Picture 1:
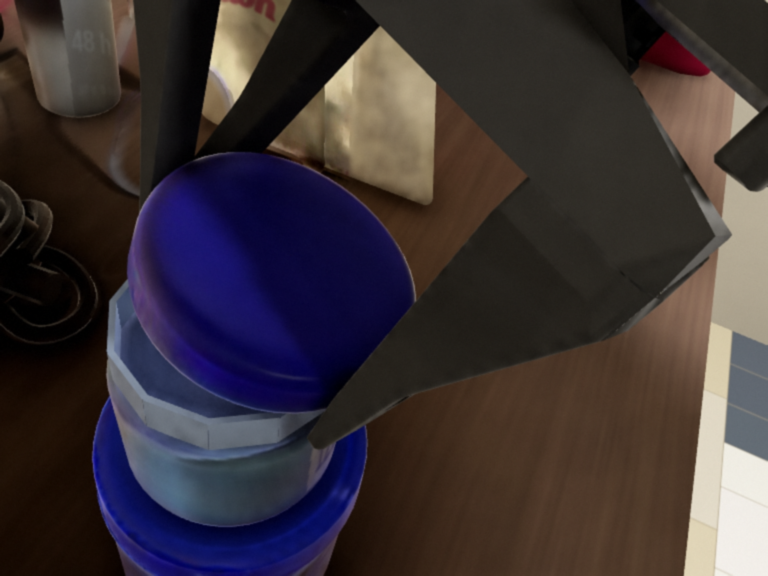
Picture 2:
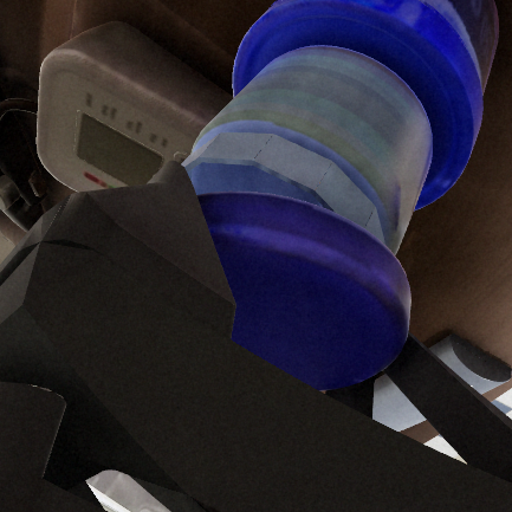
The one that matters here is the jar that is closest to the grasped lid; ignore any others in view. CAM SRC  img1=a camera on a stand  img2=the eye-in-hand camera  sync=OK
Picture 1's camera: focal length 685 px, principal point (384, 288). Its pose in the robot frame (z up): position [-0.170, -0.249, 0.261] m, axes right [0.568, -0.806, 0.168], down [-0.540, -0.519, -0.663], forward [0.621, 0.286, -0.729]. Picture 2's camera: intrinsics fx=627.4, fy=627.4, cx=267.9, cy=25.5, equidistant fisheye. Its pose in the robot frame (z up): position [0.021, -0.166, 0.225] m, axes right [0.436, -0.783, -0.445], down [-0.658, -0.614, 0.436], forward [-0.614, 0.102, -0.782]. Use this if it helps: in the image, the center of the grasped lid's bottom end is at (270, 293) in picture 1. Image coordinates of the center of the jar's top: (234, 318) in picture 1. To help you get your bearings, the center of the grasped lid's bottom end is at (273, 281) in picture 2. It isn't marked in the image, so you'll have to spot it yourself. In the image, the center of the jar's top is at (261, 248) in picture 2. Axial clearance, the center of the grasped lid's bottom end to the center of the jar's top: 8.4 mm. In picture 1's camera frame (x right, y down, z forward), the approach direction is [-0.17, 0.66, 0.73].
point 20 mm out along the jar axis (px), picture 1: (235, 254)
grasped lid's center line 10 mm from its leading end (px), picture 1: (285, 265)
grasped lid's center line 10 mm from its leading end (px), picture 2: (264, 318)
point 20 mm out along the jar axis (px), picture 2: (217, 311)
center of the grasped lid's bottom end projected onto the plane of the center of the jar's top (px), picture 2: (290, 254)
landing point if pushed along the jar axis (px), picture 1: (269, 318)
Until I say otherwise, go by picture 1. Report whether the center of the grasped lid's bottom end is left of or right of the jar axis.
right
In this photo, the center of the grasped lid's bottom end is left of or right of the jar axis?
right
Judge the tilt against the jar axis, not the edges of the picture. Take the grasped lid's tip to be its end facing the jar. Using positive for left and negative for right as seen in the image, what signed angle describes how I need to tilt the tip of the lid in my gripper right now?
-14°
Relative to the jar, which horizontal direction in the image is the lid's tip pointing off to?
Left
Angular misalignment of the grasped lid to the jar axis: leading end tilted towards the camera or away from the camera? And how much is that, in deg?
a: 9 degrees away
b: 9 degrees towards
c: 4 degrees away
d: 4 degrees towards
c
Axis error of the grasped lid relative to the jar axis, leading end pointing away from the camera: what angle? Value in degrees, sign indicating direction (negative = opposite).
4
